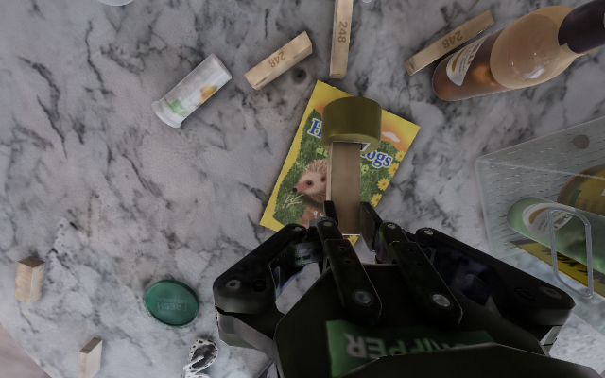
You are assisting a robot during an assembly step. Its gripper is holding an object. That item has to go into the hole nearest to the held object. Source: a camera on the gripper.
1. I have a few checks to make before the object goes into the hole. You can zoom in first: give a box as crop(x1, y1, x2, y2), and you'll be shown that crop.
crop(280, 90, 440, 250)
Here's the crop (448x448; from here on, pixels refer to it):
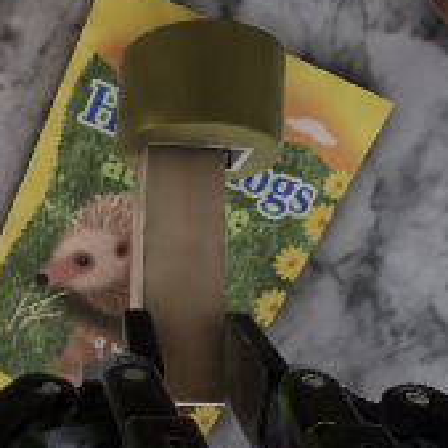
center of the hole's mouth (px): (195, 156)
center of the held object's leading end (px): (179, 157)
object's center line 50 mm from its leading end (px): (180, 314)
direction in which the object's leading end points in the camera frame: [0.04, -0.97, 0.23]
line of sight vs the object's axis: 65 degrees
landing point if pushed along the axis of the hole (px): (179, 153)
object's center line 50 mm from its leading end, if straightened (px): (169, 315)
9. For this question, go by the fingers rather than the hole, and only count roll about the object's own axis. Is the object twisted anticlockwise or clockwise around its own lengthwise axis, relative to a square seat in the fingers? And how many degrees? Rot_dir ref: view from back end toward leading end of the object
clockwise, 7 degrees
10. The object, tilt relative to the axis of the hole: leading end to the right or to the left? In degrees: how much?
left, 4 degrees
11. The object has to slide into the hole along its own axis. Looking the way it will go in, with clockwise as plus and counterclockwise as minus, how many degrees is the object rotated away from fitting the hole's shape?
+8°
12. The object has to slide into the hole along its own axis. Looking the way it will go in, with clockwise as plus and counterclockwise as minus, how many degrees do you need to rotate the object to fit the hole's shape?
-8°
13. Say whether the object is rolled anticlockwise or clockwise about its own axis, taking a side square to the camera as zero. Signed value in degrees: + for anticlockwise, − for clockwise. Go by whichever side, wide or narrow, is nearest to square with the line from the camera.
-18
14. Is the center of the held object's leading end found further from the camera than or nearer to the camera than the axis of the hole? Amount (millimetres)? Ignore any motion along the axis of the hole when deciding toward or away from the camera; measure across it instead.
Can't tell exactly from this view: probably between 6.0 mm nearer and 5.0 mm further. A closer look or another angle would help.
